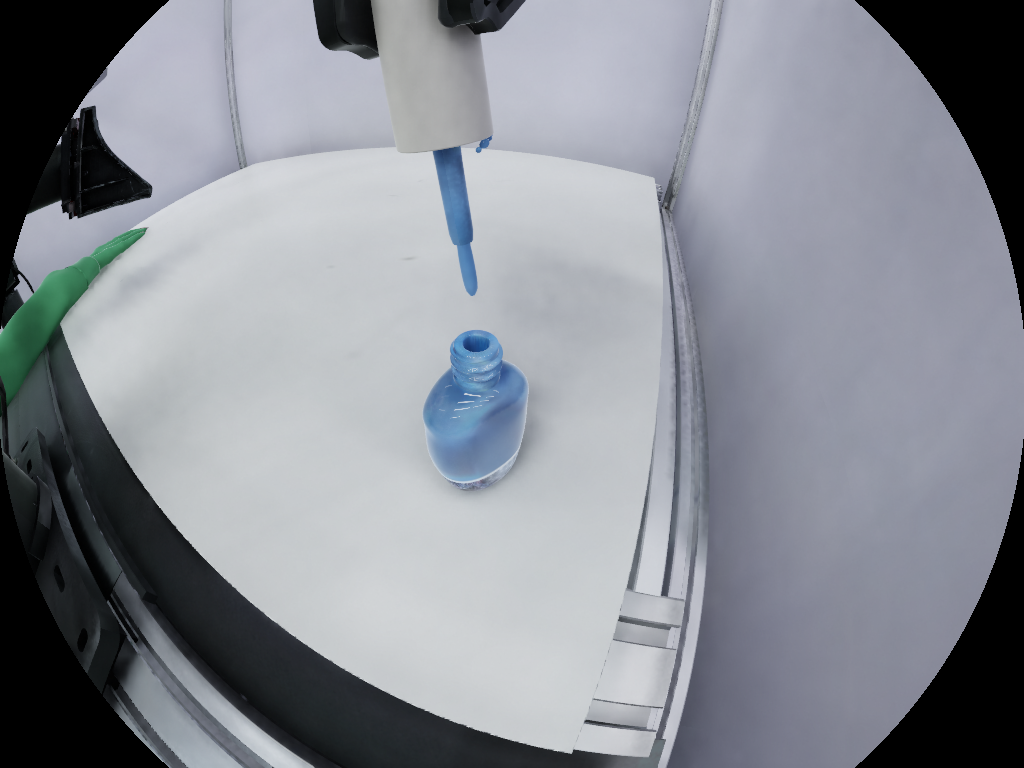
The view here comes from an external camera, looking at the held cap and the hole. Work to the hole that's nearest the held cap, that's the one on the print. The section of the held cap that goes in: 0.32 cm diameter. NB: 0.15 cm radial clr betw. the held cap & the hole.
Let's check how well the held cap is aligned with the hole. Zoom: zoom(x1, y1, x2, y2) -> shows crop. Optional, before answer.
zoom(370, 160, 590, 380)
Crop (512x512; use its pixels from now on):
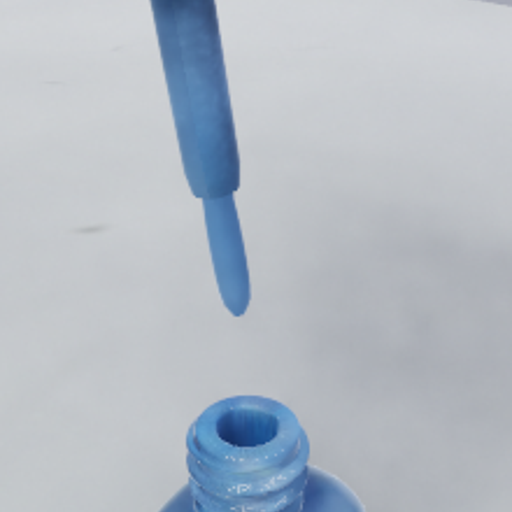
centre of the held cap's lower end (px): (238, 312)
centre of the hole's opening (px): (247, 425)
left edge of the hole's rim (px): (216, 425)
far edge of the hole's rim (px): (246, 406)
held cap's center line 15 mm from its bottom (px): (212, 172)
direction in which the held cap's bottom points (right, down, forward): [0.08, 0.63, 0.78]
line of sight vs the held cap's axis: 54°
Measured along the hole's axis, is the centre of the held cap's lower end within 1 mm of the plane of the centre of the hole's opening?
no
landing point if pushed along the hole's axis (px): (239, 405)
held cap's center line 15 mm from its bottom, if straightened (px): (238, 165)
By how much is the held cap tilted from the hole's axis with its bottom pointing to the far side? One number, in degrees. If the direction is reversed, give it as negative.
+4
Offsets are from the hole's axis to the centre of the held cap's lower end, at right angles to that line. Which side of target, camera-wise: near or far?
Far.
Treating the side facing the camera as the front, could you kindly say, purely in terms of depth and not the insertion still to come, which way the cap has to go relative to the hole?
Toward the front
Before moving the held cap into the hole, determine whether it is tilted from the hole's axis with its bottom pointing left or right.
right
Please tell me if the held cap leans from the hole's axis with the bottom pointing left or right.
right
